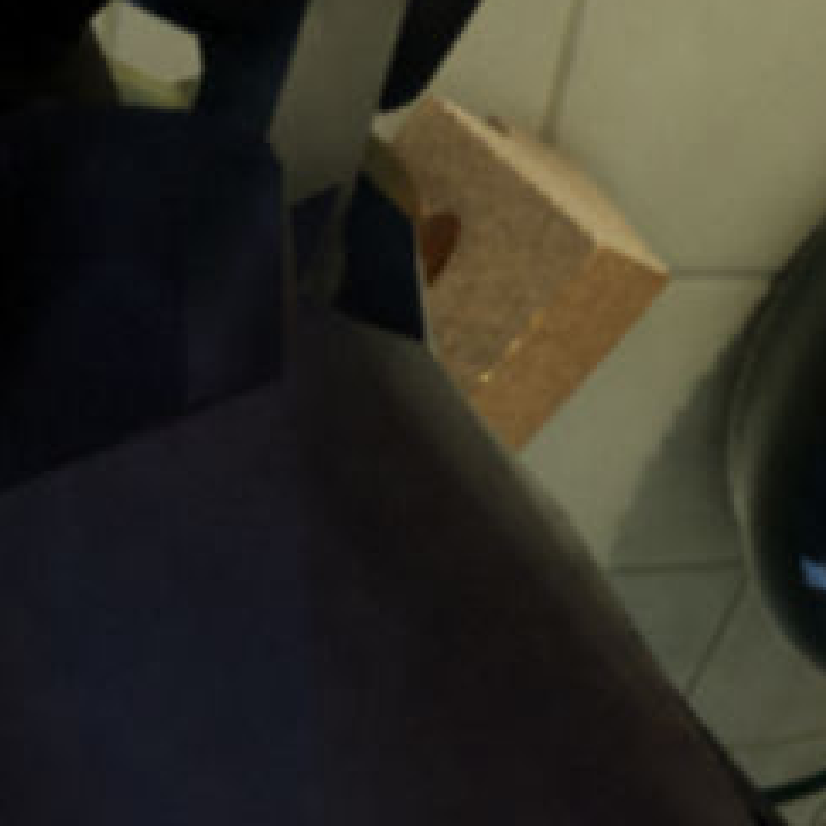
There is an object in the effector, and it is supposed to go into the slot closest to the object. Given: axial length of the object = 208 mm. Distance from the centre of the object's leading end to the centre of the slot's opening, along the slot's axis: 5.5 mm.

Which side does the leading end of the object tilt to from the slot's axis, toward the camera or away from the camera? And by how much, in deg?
20° toward

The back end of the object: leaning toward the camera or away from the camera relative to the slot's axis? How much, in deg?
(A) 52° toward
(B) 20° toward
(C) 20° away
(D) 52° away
C

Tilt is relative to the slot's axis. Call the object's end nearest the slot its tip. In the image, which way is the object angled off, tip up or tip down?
Tip down

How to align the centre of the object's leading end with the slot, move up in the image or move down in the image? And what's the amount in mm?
7.8 mm down

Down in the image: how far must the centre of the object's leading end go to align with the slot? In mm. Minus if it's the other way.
+7.8

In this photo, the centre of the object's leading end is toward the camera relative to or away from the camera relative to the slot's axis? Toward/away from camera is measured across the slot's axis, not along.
toward

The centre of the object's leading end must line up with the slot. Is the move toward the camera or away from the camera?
away
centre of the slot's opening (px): (398, 276)
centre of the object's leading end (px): (412, 238)
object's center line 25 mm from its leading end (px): (307, 189)
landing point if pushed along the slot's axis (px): (427, 244)
